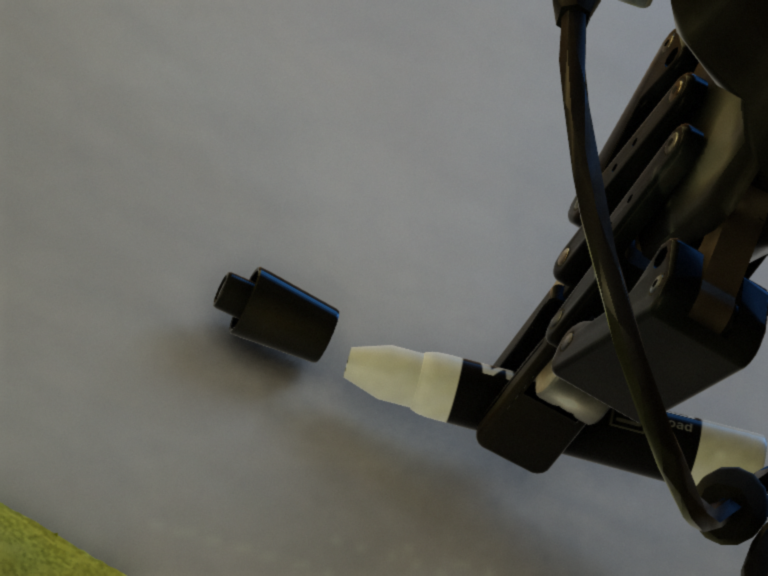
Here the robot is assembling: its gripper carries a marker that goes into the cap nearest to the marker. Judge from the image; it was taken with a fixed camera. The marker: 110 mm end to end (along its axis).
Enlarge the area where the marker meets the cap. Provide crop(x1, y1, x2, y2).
crop(260, 240, 510, 490)
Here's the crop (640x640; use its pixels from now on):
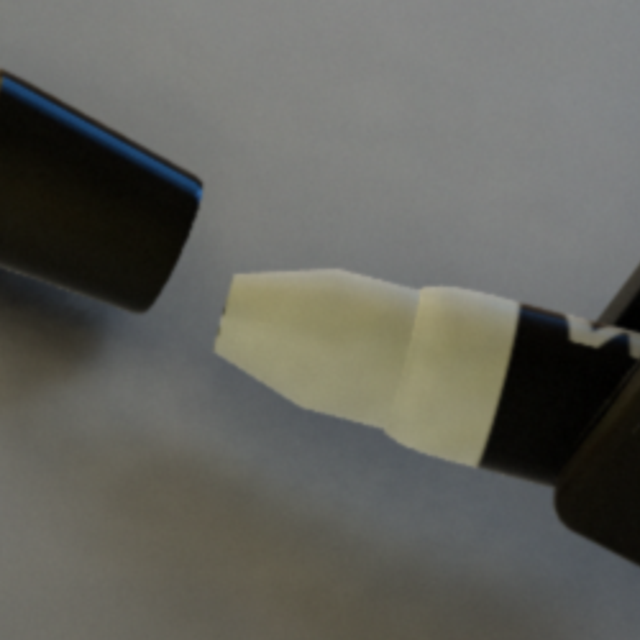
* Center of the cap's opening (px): (168, 246)
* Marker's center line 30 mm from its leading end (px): (510, 388)
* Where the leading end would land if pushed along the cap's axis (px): (162, 285)
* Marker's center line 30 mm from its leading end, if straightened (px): (489, 432)
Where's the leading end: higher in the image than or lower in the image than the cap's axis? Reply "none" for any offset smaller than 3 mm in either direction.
Lower
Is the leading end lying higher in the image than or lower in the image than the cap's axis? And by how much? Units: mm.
Lower, 3.9 mm
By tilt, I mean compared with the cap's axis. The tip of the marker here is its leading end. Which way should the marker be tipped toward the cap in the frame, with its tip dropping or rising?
rising
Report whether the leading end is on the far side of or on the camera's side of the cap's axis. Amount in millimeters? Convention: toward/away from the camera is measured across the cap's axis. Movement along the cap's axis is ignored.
Camera's side, 7.2 mm
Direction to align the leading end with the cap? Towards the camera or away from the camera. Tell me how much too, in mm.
Away, 7.2 mm
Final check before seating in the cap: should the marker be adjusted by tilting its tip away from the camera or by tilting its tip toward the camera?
It should be adjusted by tilting its tip 7.8° toward the camera.
